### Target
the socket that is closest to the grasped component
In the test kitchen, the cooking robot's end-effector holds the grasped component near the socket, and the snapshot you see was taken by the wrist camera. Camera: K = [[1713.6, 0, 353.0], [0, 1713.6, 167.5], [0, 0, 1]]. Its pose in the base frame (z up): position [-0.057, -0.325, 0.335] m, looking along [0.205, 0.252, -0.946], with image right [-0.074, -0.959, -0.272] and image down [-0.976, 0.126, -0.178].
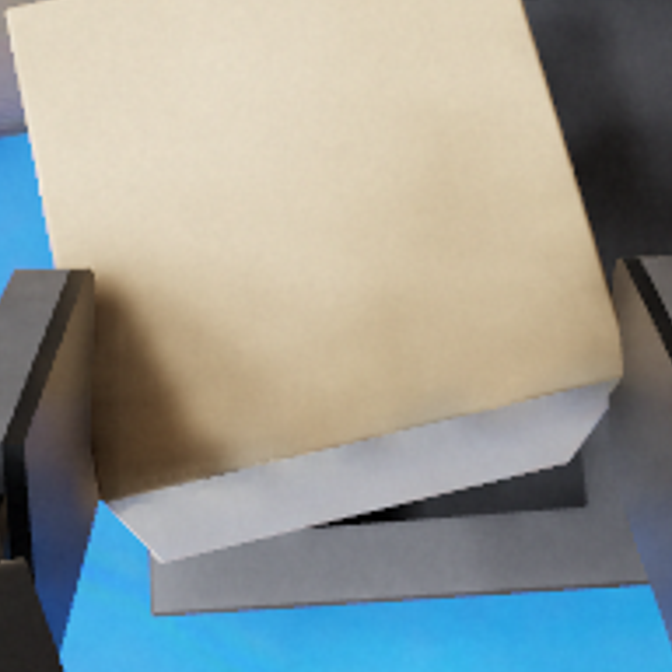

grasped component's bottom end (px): (318, 312)
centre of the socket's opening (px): (389, 337)
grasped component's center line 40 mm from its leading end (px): (310, 211)
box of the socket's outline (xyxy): [209, 138, 587, 534]
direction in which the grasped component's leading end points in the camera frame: [0.00, 0.33, 0.95]
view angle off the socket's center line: 15°
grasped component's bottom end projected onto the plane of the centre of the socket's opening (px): (391, 337)
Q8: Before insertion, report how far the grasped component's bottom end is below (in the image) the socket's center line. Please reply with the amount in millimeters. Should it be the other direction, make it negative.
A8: -0.1
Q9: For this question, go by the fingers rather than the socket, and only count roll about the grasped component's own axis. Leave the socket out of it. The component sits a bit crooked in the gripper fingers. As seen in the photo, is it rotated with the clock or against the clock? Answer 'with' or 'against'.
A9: against
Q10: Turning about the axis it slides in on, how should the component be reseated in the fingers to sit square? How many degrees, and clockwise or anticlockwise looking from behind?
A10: 13 degrees clockwise
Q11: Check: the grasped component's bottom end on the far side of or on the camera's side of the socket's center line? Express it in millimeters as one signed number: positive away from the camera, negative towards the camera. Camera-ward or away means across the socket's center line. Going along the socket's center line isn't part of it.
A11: -0.2
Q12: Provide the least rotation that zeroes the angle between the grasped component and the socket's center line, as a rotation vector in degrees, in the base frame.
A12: [-16, -7, 0]
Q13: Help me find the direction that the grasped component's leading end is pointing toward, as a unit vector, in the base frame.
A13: [-0.12, 0.28, -0.95]
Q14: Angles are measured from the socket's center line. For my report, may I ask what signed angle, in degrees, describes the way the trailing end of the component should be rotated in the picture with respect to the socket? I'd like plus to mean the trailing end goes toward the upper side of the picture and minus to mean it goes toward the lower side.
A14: -13°
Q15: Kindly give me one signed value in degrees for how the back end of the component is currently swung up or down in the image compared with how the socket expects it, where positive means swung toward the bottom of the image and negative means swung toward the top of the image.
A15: -13°
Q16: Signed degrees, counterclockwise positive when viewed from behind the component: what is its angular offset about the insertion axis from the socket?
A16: +10
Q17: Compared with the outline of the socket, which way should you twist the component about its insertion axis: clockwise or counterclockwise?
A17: Twist it clockwise.
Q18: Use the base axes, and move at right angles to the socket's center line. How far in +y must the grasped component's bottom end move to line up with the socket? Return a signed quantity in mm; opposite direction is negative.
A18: +0.3
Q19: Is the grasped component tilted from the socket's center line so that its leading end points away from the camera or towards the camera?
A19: away
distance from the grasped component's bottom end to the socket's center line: 0.3 mm
